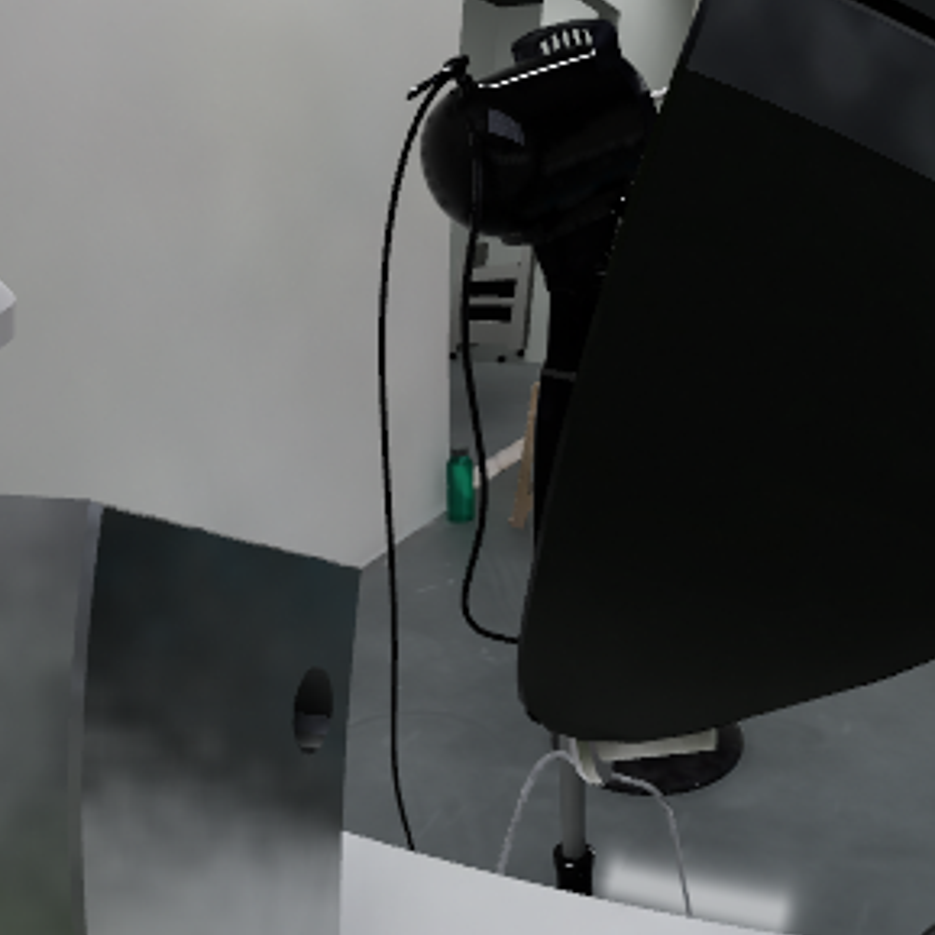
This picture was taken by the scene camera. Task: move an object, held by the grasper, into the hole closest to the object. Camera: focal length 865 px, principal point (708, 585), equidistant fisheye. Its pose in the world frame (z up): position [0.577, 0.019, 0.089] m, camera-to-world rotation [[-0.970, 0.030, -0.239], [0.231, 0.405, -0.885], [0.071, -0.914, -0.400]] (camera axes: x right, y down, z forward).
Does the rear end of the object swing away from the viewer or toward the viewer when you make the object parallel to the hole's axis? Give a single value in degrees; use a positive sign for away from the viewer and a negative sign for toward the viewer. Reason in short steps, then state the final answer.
If it were straight, the object would be seen about 81° from end-on
It's seen about 73° from end-on
Its rear end leans 81 - 73 = 8° toward the viewer, so its leading end points away from the viewer
Final answer: 8

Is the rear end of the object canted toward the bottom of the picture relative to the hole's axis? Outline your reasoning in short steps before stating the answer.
Leading end at (577, 740)
10 mm back along its center line: (699, 726)
If it were straight, that would be at (701, 752)
The difference has a component of 25.4 px toward the top of the picture
At about 12.63 px/mm, that's 25.4 / 12.63 = 2.0 mm
Its rear end leans asin(2.0 / 10) = 12° that way, so its leading end points toward the bottom of the picture
Final answer: No

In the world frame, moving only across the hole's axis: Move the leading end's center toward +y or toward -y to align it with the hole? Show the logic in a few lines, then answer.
Move toward the bottom of the picture ≈ 0.3 mm, along [0.16, 0.55, -0.82]
Move away from the viewer ≈ 4.4 mm, along [-0.23, -0.79, -0.57]
y: 0.3 × 0.55 + 4.4 × -0.79 = -3.3 mm
Final answer: -y

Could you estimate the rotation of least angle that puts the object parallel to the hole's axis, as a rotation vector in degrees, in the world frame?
[-4, -14, 0]

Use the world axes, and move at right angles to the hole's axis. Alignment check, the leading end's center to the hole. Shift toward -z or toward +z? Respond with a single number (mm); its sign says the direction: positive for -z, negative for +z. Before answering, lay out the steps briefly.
Move toward the bottom of the picture ≈ 0.3 mm, along [0.16, 0.55, -0.82]
Move away from the viewer ≈ 4.4 mm, along [-0.23, -0.79, -0.57]
z: 0.3 × -0.82 + 4.4 × -0.57 = -2.8 mm
Final answer: 2.8

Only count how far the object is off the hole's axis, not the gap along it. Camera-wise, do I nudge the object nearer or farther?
farther

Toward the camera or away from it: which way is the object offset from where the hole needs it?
Toward

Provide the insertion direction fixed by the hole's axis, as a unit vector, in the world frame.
[0.96, -0.28, 0.00]
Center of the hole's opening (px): (313, 710)
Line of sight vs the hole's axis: 64°
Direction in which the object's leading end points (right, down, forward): [-0.98, 0.14, 0.12]
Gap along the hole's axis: 25.6 mm
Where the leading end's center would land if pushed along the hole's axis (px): (292, 703)
